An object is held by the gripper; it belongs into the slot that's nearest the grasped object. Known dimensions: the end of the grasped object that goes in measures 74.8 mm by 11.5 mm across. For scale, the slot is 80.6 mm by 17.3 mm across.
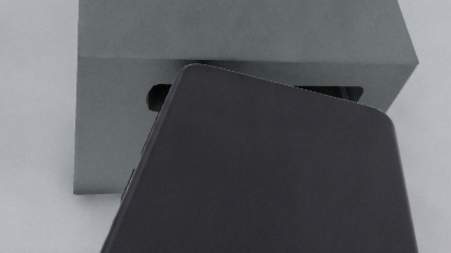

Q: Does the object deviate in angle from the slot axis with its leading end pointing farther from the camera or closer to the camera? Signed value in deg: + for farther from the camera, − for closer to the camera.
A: 29
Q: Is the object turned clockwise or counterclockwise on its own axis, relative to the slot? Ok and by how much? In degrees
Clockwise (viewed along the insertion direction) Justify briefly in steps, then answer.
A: Across its leading end, its midline runs from [192, 73] to [376, 119]
Matched to the slot, that would run from [192, 75] to [376, 116]
So it's rolled about 2° clockwise
Final answer: Clockwise, 2°
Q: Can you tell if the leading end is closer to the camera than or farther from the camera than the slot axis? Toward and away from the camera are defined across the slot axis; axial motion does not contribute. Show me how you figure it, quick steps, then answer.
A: Leading end at [285, 96], slot at [258, 98]
Gap along the axis ≈ 10.8 mm
Pushed straight in, it lands at [280, 71]
Its miss has a component of 23.3 px closer to the camera
Scale that way ≈ 1.55 px/mm
Offset = 23.3 / 1.55 = 15.0 mm
Final answer: Closer
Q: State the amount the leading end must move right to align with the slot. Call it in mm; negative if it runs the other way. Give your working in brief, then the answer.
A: Leading end at [285, 96], slot at [258, 98]
Gap along the axis ≈ 10.8 mm
Pushed straight in, it lands at [280, 71]
Its miss has a component of 27.0 px right
Scale that way ≈ 2.79 px/mm
Offset = 27.0 / 2.79 = 9.7 mm
Final answer: -9.7
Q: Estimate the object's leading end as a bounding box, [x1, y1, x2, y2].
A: [189, 60, 380, 131]
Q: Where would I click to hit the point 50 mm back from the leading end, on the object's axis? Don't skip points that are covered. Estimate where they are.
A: [277, 185]
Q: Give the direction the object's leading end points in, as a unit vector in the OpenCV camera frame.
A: [0.02, -0.43, 0.90]
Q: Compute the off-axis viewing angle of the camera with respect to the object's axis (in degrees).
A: 29°
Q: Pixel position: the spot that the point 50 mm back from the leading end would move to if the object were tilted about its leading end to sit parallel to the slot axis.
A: [313, 235]
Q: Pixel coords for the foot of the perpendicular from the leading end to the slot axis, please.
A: [262, 123]
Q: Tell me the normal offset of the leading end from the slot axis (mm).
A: 17.9 mm
